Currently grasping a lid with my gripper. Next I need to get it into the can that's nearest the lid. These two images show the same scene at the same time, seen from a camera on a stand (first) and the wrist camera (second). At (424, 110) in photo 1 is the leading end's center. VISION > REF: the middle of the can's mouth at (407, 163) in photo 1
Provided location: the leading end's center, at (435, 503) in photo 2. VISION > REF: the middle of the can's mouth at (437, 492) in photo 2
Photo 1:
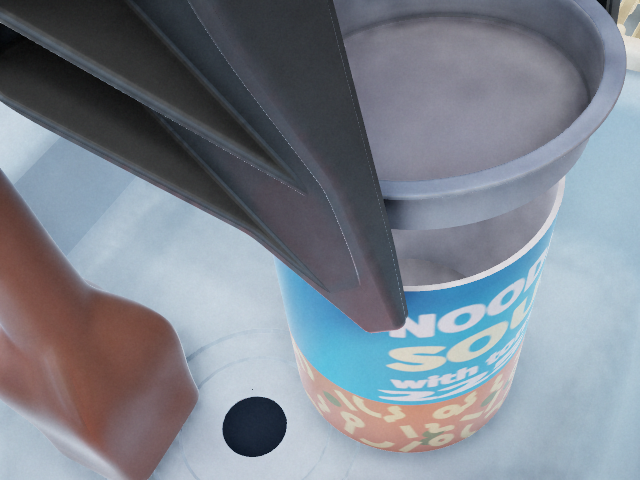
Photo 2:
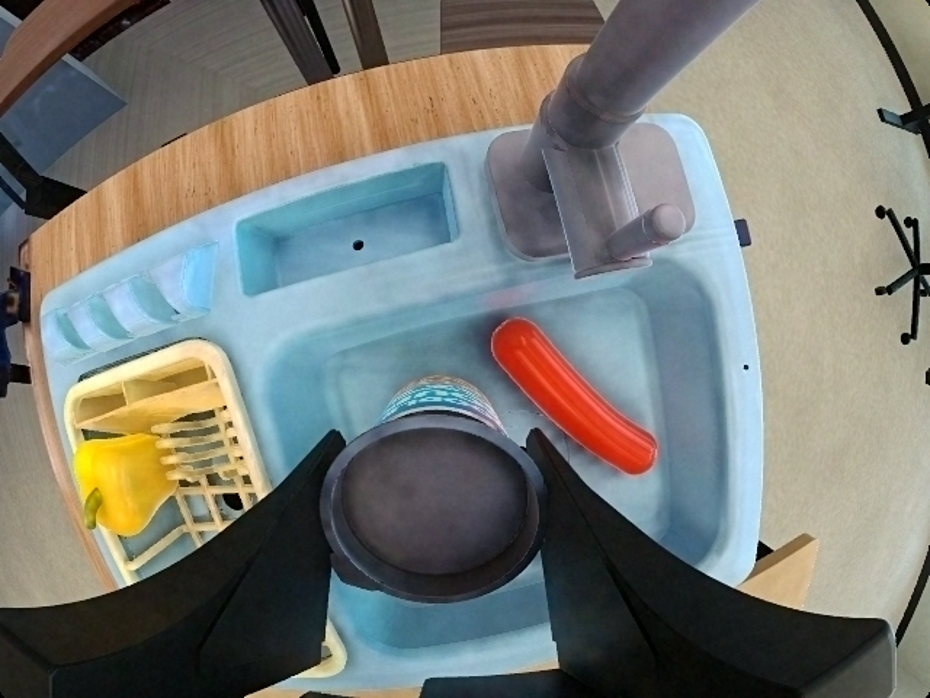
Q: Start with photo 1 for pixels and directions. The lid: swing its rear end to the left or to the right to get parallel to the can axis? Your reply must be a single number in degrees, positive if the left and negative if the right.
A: -5.3

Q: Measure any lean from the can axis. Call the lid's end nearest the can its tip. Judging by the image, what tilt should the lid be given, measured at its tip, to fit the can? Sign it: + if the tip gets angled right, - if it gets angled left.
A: -5.3°

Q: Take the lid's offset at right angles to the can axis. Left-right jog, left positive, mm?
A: 3.0 mm

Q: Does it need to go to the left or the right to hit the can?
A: left

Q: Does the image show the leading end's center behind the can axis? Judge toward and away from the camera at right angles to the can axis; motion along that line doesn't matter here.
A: No

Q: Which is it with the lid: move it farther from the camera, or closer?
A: Move it farther from the camera, 1.5 mm.

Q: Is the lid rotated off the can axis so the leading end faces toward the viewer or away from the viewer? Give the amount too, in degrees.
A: 4.3° toward

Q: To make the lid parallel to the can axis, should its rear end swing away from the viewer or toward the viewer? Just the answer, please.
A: Toward

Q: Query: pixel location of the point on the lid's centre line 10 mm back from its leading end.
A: (421, 65)

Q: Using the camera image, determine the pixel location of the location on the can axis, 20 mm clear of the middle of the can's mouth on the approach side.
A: (409, 88)

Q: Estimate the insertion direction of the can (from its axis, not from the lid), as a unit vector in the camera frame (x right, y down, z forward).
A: [0.08, 0.59, 0.80]

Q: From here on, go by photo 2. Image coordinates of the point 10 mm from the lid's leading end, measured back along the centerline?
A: (434, 521)

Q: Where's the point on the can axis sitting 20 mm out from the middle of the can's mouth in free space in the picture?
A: (436, 518)

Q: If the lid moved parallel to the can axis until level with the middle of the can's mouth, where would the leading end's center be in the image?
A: (435, 483)

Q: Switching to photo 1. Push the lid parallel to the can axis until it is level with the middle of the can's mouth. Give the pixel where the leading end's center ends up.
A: (422, 169)
